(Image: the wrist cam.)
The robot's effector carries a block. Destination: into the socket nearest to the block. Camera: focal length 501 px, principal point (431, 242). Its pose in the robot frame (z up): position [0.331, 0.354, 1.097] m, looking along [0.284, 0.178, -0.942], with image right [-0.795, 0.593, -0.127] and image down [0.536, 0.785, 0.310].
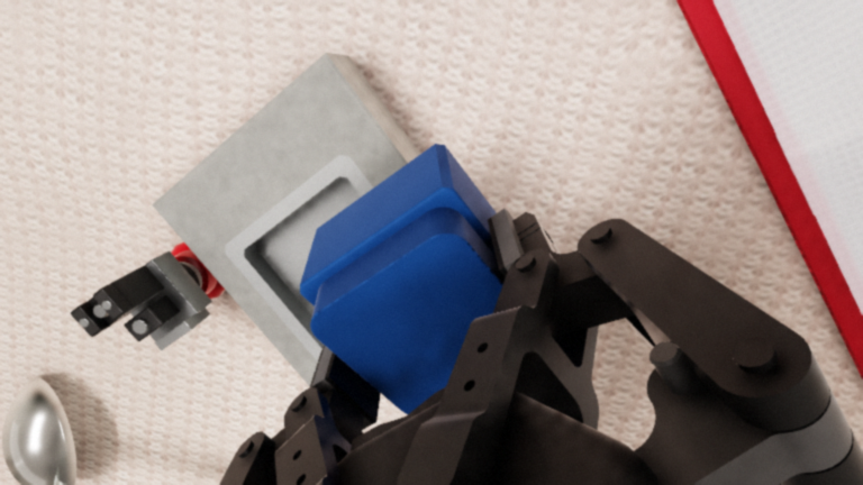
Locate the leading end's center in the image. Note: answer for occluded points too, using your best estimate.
(424, 244)
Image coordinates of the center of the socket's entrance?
(336, 271)
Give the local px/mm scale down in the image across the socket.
2.1
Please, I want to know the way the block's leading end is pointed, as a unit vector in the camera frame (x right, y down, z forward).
[-0.05, -0.51, 0.86]
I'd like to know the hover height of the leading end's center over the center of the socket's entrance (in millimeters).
16.6
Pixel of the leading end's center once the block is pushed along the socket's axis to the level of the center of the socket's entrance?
(430, 231)
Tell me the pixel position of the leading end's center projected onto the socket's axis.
(323, 286)
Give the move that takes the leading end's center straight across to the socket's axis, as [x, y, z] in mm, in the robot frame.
[45.1, -8.9, 0.0]
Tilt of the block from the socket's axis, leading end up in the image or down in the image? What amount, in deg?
13° up
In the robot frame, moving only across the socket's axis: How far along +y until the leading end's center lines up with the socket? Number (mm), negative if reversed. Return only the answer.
-8.9
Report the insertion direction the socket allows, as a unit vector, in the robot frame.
[0.00, 0.00, -1.00]
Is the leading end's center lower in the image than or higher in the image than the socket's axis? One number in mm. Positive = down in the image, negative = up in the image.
-19.9
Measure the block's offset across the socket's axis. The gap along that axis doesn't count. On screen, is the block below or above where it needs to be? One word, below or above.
above
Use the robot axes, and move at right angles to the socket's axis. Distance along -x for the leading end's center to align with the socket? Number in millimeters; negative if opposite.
-45.1
